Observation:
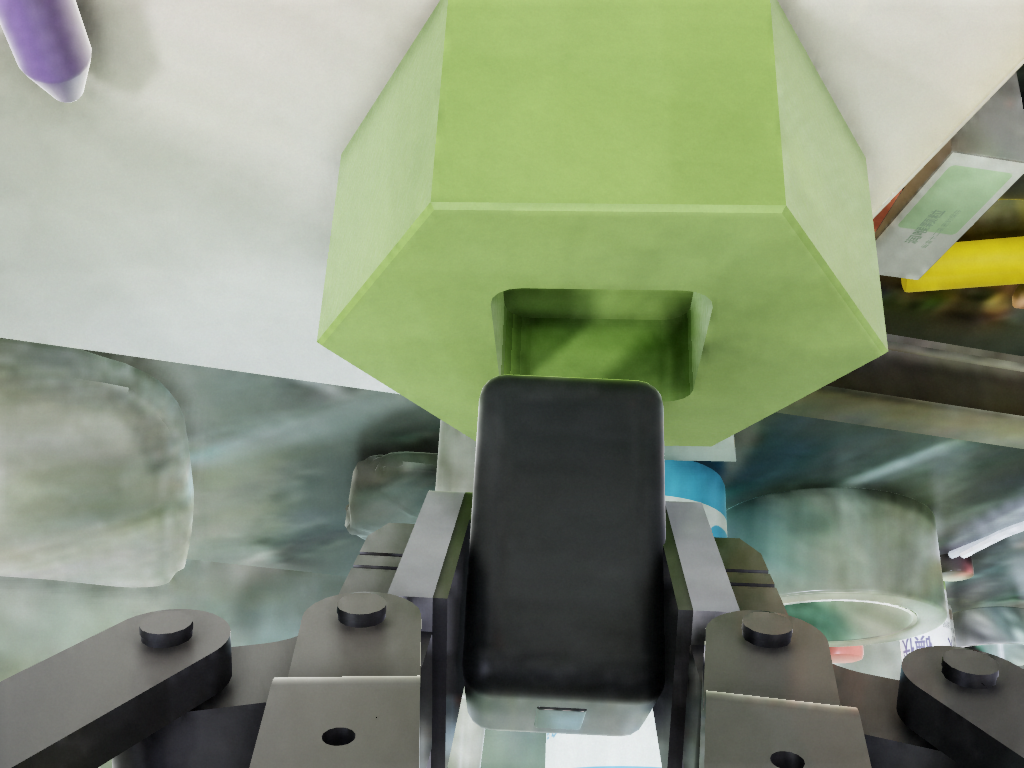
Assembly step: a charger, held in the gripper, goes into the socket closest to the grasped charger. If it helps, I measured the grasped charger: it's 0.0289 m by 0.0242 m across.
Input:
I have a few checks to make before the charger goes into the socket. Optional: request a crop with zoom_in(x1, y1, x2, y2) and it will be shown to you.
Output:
zoom_in(290, 148, 910, 768)
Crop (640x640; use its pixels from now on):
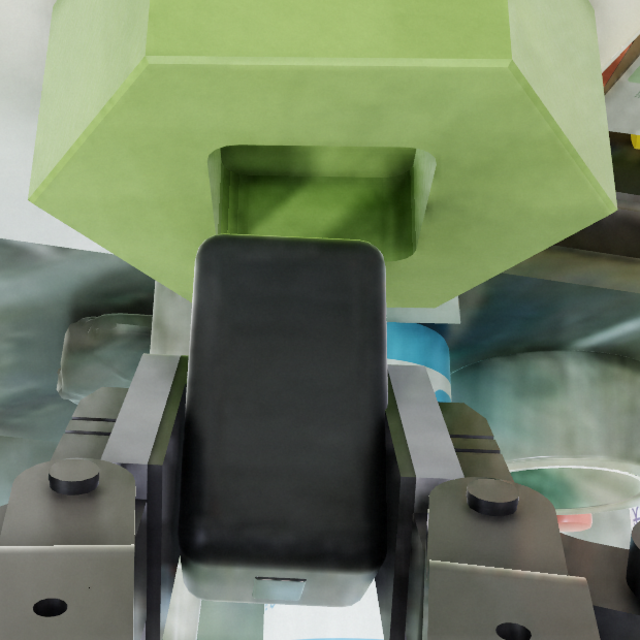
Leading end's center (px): (286, 276)
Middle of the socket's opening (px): (318, 208)
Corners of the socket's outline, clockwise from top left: (205, 144), (440, 147), (413, 262), (218, 258)
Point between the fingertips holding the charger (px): (280, 447)
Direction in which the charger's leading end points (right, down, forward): [0.05, -0.89, 0.46]
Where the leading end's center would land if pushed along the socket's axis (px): (287, 207)

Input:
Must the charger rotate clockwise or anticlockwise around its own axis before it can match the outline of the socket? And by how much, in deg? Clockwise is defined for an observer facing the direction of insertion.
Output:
Anticlockwise, 3 deg

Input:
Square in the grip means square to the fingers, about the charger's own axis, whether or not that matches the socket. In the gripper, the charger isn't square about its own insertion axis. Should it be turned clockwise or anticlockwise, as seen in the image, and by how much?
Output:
anticlockwise, 2°

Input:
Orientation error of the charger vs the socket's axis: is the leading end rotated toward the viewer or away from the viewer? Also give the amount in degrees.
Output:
Away, 1 deg

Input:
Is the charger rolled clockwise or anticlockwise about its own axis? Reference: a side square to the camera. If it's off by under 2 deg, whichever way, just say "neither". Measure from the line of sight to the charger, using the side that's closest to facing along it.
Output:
Clockwise

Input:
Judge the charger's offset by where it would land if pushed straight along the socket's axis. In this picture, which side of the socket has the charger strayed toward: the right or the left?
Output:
It has strayed toward the left.
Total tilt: 1 deg
